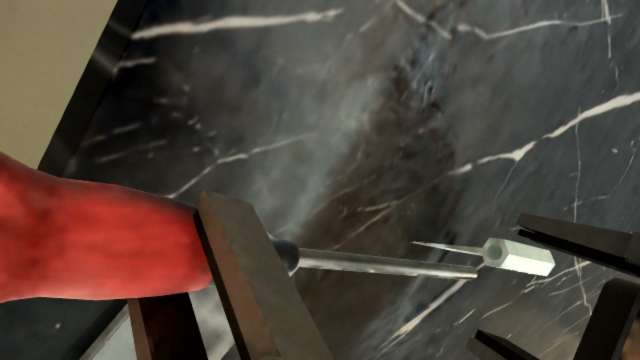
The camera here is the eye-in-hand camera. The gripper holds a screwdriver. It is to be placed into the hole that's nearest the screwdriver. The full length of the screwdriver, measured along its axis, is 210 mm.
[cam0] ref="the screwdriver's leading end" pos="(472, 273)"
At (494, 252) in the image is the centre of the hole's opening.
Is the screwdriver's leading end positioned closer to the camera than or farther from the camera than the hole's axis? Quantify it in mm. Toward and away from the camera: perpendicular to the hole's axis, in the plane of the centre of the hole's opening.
1.4 mm farther

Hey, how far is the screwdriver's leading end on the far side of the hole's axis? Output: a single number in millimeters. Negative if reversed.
1.4

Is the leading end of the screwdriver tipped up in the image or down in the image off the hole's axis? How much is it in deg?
1.9° up

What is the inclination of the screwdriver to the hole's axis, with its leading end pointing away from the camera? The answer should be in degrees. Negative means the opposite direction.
2.6

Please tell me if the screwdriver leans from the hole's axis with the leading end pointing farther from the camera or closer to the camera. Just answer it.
Farther

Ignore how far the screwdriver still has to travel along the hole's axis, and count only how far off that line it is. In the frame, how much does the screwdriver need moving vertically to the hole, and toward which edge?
9.8 mm, toward the top edge

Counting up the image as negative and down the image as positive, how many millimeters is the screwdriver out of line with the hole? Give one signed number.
+9.8 mm
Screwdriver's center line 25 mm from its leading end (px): (436, 270)
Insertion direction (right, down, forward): [0.72, 0.19, 0.67]
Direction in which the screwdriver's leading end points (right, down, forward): [0.69, 0.16, 0.70]
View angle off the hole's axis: 30.5°
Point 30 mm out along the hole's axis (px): (452, 243)
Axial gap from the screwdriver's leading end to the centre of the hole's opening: 11.3 mm
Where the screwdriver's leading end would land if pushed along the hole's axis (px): (487, 276)
